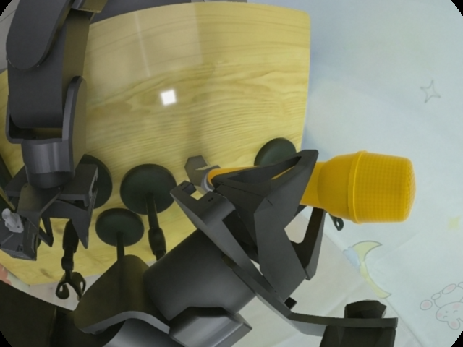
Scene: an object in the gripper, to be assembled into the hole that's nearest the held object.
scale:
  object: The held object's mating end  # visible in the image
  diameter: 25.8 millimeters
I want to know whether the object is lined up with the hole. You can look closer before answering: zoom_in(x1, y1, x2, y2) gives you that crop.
zoom_in(160, 130, 260, 230)
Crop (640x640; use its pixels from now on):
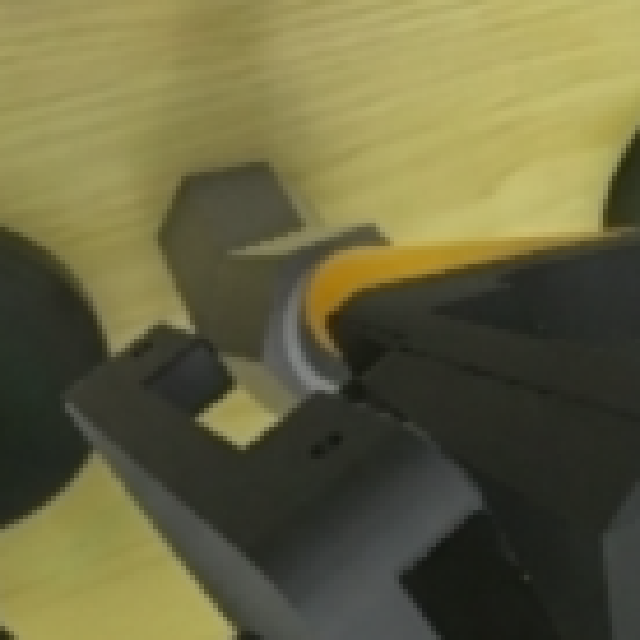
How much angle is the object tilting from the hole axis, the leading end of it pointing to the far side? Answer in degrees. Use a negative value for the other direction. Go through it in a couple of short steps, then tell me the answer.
Leading end at [351, 303]
10 mm back along its center line: [373, 305]
If it were straight, that would be at [372, 305]
The difference has a component of 0.2 px to the far side
At about 4.11 px/mm, that's 0.2 / 4.11 = 0.0 mm
Its back end leans asin(0.0 / 10) = 0° that way
=> 0
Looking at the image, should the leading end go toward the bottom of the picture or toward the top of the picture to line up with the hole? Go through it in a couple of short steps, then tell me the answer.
Leading end at [351, 303], hole at [353, 326]
Gap along the axis ≈ 11.0 mm
Pushed straight in, it lands at [330, 302]
Its miss has a component of 22.4 px toward the top of the picture
Scale that way ≈ 4.33 px/mm
Offset = 22.4 / 4.33 = 5.2 mm
=> Down
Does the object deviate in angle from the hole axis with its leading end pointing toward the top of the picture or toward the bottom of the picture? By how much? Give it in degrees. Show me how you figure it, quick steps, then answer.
Leading end at [351, 303]
10 mm back along its center line: [373, 305]
If it were straight, that would be at [372, 305]
The difference has a component of 0.2 px toward the bottom of the picture
At about 4.65 px/mm, that's 0.2 / 4.65 = 0.0 mm
Its back end leans asin(0.0 / 10) = 0° that way
=> 0°
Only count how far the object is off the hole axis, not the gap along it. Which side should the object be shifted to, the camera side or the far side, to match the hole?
The far side, 6.5 mm.
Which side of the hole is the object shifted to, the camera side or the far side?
The camera side, 6.5 mm.
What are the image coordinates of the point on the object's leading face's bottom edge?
[347, 356]
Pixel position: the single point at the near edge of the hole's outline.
[297, 322]
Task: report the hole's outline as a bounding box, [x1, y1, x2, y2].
[297, 264, 407, 388]
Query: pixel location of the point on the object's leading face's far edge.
[397, 307]
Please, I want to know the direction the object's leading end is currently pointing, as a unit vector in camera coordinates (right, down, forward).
[-0.53, -0.02, 0.85]
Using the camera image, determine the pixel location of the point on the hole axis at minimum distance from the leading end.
[375, 328]
